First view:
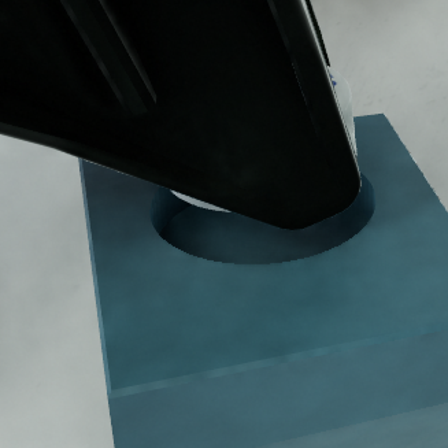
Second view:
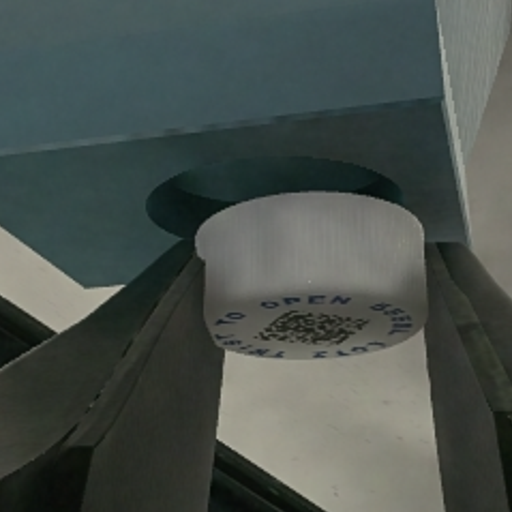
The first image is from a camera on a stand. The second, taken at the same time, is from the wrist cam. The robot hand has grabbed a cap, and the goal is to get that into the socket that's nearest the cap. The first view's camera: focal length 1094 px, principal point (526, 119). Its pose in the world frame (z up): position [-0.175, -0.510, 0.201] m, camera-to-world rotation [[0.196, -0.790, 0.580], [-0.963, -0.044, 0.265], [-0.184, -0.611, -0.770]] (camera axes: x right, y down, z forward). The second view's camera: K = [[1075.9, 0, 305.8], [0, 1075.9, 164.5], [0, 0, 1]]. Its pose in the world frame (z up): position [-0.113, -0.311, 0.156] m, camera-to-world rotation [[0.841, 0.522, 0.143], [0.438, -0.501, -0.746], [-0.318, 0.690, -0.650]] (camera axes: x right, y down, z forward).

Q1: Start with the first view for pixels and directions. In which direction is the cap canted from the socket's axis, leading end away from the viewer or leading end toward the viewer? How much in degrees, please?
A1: 0 degrees

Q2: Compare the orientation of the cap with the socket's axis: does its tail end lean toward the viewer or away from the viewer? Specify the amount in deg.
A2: 0 degrees

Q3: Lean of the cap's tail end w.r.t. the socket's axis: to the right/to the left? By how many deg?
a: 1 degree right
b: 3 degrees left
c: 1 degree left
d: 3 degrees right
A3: b

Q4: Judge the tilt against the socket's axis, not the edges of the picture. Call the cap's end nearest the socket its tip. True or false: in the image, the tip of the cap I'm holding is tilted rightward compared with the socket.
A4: True

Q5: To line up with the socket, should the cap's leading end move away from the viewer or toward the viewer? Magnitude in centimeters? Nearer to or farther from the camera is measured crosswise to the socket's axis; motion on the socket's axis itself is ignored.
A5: 0.44 cm toward

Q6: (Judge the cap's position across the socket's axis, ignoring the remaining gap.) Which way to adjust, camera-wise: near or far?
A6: Near.

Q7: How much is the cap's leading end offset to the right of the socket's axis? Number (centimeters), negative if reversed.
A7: -0.03
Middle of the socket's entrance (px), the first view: (265, 201)
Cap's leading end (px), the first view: (261, 162)
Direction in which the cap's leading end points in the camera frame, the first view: [-0.02, 0.88, 0.47]
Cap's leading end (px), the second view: (309, 239)
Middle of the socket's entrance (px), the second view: (275, 208)
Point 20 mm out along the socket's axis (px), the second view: (279, 354)
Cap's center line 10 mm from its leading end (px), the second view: (312, 310)
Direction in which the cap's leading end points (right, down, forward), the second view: [-0.03, -0.90, 0.44]
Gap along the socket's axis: 0.47 cm
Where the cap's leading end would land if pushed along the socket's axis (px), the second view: (308, 206)
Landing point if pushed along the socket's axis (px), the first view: (262, 187)
